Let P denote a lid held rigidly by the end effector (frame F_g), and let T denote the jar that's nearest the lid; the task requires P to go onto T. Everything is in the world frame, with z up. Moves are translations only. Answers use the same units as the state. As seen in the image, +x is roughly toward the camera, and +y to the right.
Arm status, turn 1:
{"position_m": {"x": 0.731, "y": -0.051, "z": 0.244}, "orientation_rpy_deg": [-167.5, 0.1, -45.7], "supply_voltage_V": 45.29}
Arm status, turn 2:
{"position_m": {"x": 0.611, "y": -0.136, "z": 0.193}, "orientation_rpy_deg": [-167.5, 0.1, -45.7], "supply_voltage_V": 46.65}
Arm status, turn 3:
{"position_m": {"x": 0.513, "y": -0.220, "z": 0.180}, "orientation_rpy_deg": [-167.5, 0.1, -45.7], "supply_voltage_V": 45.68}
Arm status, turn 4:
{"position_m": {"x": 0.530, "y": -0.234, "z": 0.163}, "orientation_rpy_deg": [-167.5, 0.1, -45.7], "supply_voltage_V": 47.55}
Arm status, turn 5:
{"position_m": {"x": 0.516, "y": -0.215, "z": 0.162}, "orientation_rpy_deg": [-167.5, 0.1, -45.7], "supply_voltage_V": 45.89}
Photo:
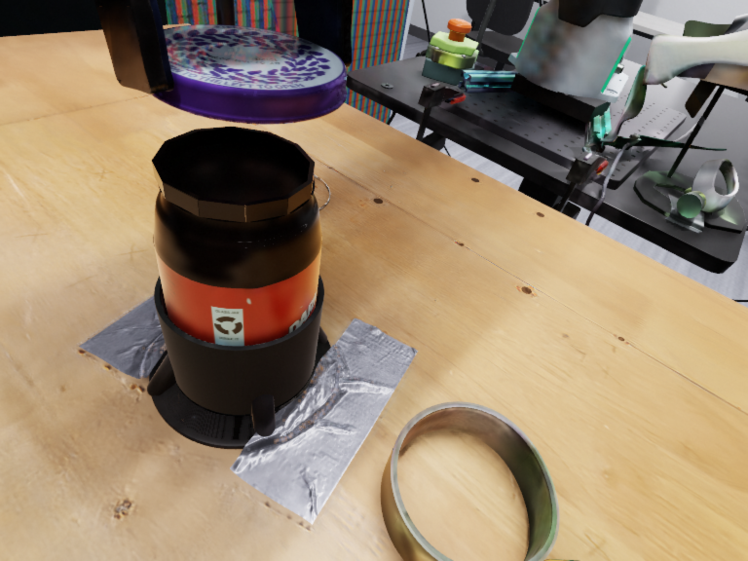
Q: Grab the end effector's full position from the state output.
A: {"x": 0.516, "y": -0.215, "z": 0.162}

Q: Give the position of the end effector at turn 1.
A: {"x": 0.731, "y": -0.051, "z": 0.244}

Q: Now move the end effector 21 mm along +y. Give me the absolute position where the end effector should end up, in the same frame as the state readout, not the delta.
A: {"x": 0.516, "y": -0.194, "z": 0.162}
